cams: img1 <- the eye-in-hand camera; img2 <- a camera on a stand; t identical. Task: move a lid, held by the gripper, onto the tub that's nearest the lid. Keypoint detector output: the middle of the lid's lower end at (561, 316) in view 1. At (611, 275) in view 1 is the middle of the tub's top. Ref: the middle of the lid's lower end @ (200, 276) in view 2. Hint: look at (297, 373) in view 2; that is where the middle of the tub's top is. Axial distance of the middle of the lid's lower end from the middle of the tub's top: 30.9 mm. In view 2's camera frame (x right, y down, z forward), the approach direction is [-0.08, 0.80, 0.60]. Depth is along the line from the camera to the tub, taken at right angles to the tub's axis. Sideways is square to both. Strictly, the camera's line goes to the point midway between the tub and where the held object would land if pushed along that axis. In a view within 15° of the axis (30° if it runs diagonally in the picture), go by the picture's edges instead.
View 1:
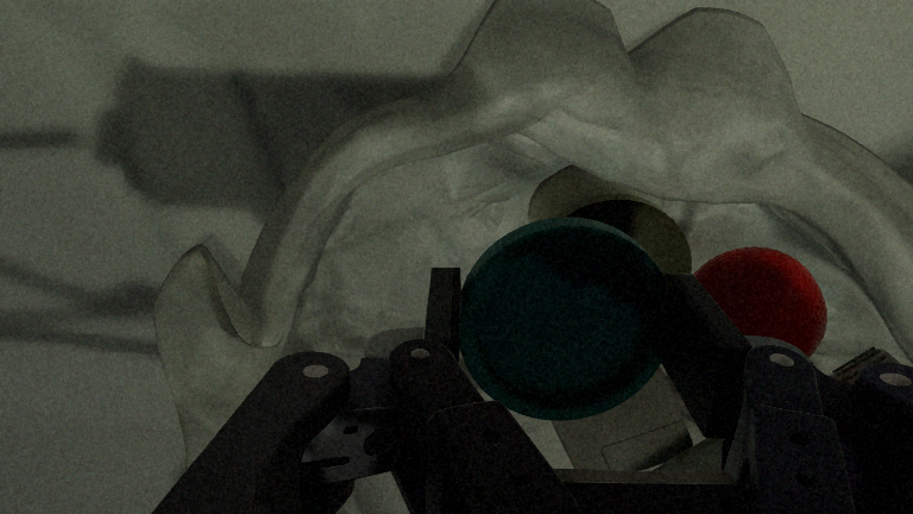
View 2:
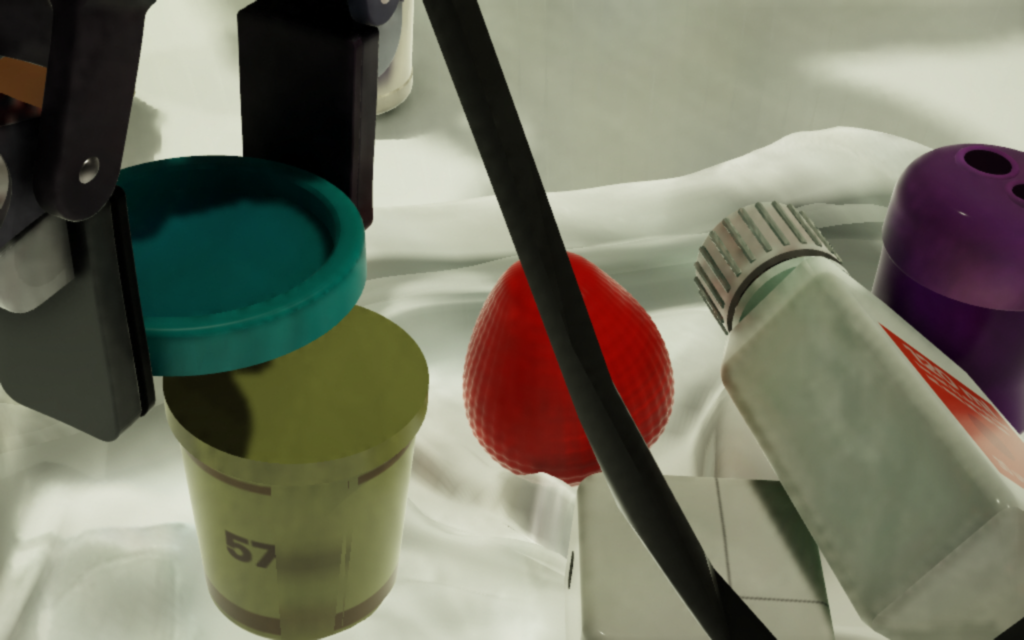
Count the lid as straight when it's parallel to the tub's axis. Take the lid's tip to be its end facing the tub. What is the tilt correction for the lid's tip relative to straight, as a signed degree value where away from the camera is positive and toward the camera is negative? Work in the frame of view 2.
+2.2°

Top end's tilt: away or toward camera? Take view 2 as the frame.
away

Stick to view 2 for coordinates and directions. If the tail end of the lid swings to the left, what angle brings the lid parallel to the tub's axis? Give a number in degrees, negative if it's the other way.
-3.3

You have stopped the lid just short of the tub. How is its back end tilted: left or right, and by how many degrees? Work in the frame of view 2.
Left, 3.3°

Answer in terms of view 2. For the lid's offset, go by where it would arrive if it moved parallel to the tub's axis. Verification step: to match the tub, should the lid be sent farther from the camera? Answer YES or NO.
YES

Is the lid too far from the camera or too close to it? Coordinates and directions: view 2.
Too close to the camera, by 13 mm.
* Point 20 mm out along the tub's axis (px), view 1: (628, 309)
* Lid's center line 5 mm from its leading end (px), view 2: (196, 248)
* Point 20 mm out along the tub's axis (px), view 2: (295, 280)
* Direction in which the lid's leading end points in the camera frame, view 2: [-0.01, 0.82, 0.58]
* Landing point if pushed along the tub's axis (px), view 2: (211, 428)
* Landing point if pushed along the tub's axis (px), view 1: (544, 262)

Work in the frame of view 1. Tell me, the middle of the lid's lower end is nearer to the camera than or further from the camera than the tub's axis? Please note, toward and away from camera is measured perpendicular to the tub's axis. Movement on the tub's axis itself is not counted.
Nearer

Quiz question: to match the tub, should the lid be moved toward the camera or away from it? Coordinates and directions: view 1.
Away from it

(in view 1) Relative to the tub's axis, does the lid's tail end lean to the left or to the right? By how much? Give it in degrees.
Right, 1.5°
